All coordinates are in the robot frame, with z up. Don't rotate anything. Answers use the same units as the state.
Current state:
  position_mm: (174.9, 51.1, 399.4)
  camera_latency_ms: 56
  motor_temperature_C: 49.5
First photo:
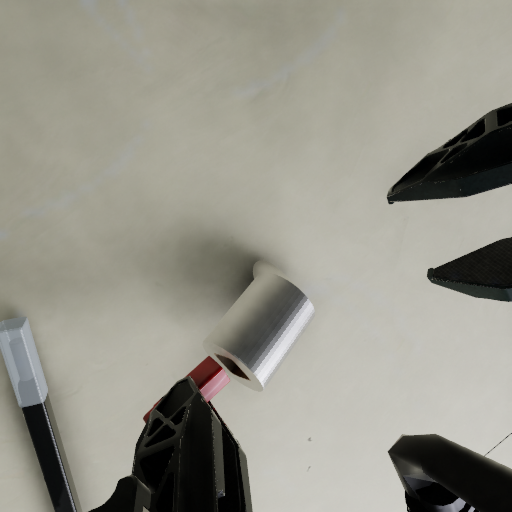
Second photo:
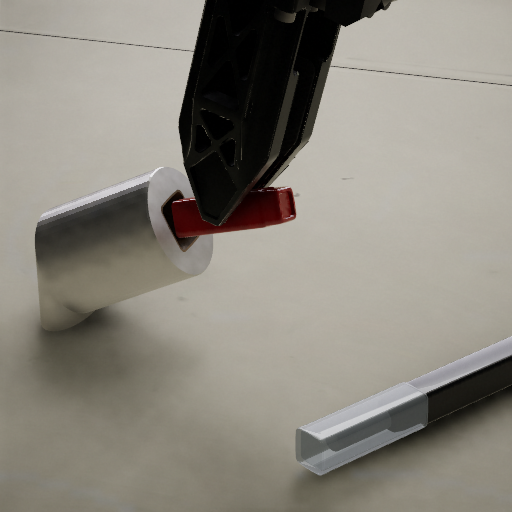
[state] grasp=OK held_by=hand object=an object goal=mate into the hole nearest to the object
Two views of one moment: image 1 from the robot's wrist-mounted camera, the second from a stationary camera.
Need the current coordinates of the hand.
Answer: (174.9, 51.1, 399.4)

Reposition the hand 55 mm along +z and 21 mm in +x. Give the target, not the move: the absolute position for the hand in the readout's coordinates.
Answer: (195.9, 51.1, 454.4)
